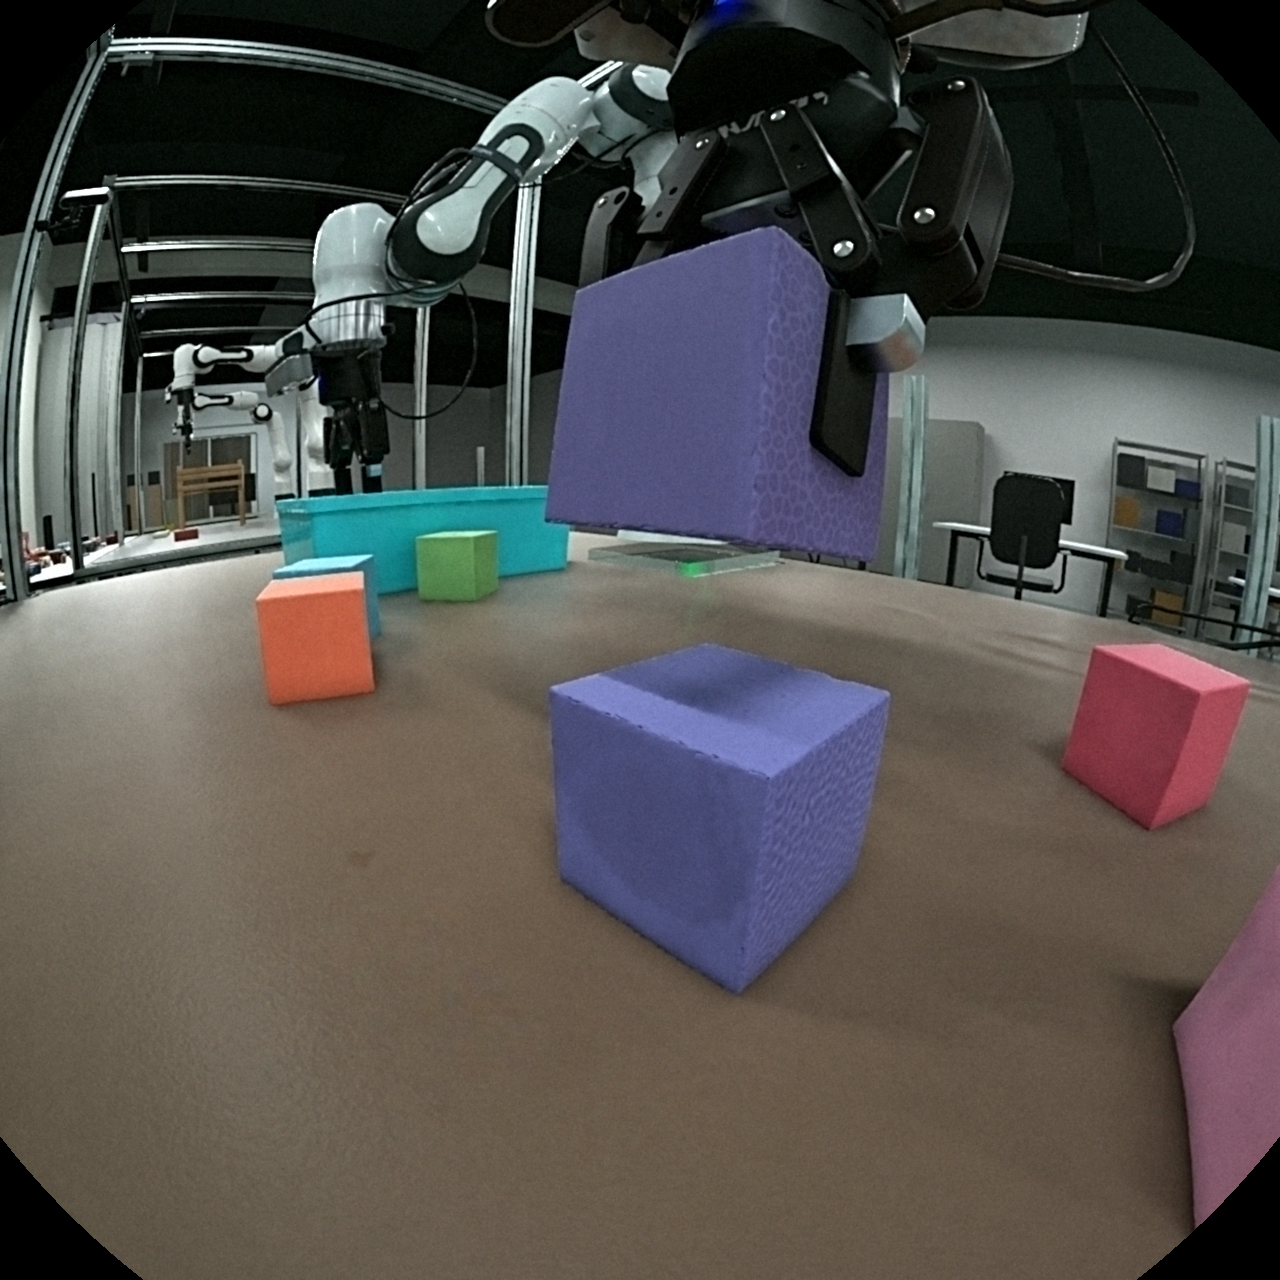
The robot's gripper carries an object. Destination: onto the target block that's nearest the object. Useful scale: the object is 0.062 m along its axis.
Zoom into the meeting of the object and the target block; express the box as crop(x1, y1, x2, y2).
crop(460, 150, 1160, 850)
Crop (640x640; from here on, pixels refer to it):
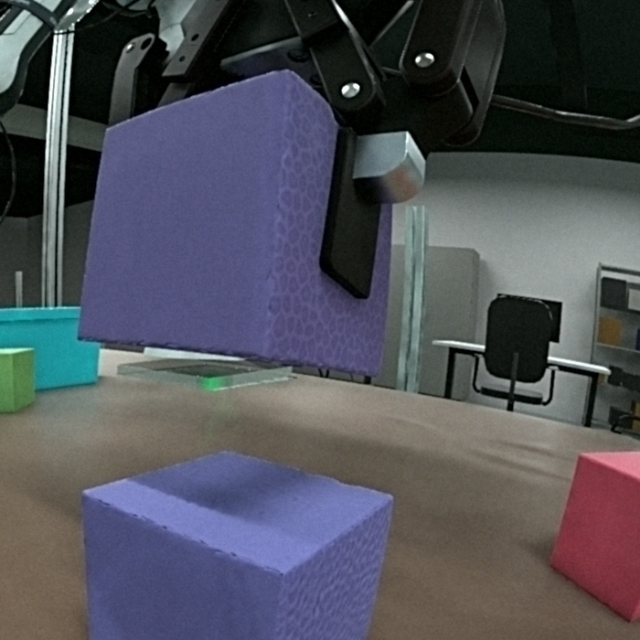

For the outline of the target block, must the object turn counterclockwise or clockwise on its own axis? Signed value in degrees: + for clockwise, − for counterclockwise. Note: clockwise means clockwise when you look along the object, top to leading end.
-1

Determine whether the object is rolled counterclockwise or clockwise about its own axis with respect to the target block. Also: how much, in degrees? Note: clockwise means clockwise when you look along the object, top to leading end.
clockwise, 1°

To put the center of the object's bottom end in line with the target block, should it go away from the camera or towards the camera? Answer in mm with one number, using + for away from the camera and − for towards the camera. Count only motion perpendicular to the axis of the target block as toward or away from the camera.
-9.0

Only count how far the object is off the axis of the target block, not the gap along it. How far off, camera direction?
9.0 mm too far from the camera.

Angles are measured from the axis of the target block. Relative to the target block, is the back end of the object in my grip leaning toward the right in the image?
Yes

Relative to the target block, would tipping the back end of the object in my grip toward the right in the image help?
No

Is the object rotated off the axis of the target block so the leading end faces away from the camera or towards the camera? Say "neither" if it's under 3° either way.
towards

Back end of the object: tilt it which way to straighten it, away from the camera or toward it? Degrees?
Toward the camera, 6°

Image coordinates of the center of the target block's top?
(245, 492)

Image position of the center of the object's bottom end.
(233, 357)

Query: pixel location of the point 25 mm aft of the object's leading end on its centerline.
(243, 264)

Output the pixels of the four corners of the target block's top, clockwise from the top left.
(78, 489), (225, 447), (396, 493), (281, 577)

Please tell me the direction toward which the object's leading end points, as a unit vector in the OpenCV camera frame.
[-0.11, 0.98, 0.19]

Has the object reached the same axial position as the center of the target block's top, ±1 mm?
no

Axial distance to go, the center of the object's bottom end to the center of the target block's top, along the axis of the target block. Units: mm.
34.2 mm

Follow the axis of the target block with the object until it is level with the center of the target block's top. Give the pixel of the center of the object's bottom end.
(226, 480)
